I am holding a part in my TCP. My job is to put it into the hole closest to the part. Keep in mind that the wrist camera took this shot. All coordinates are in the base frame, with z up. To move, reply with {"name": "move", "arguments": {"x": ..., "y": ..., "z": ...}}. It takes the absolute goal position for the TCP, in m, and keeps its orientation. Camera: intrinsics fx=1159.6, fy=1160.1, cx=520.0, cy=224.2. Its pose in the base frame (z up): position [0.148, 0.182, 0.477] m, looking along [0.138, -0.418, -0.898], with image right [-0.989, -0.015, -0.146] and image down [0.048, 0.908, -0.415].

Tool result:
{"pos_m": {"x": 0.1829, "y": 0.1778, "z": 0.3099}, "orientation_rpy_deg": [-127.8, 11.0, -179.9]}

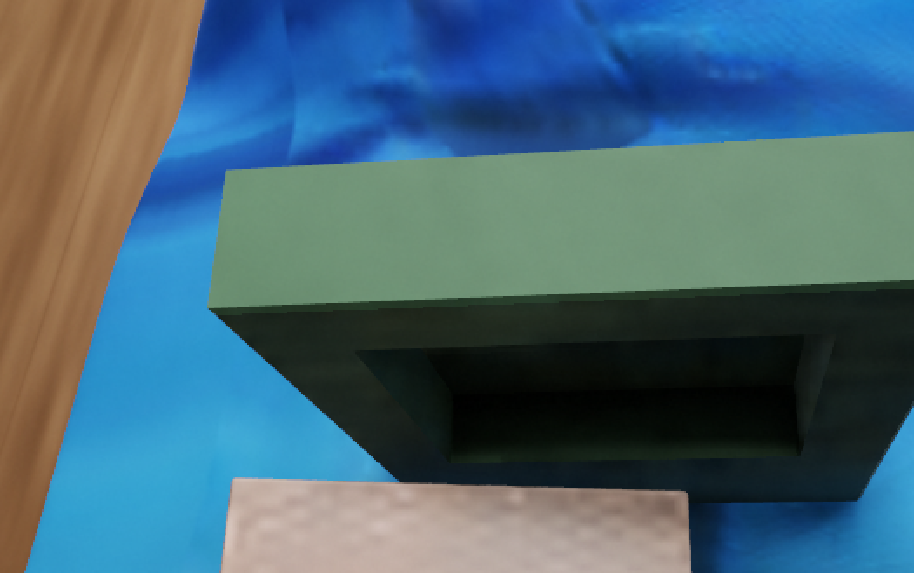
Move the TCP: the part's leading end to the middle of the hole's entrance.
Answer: {"name": "move", "arguments": {"x": 0.1597, "y": 0.1636, "z": 0.3195}}
